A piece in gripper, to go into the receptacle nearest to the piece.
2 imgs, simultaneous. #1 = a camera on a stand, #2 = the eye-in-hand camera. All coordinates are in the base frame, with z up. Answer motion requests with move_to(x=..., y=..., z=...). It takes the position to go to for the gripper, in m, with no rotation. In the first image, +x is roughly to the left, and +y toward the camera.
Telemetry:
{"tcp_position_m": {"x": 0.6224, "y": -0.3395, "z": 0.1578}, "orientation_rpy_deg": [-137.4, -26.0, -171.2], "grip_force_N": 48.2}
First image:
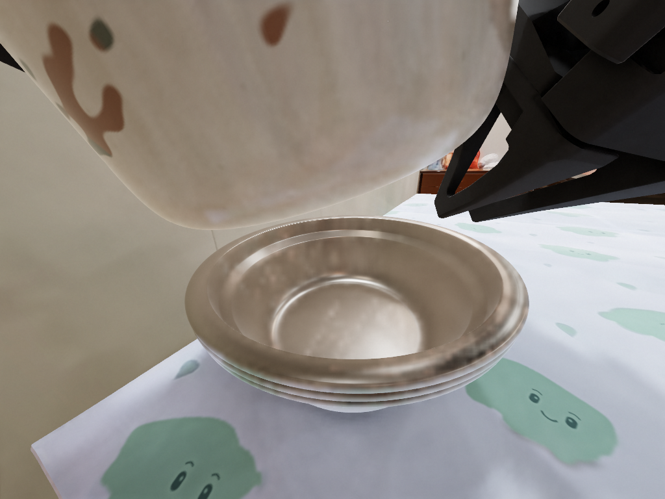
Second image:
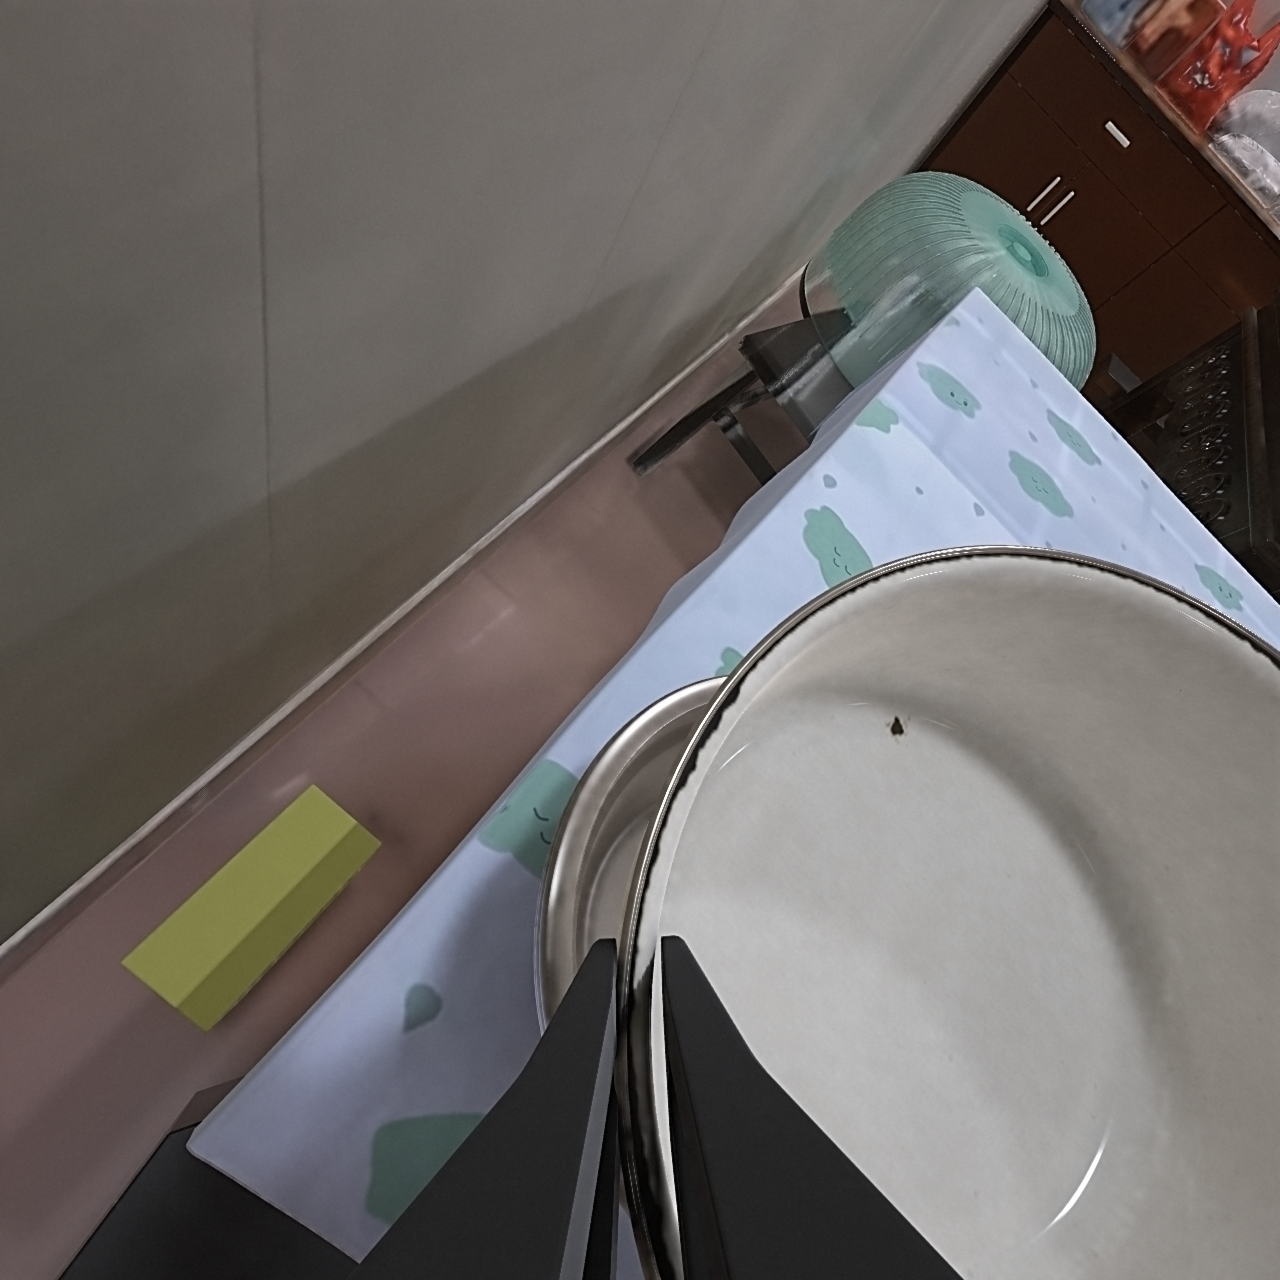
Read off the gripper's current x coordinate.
0.6224
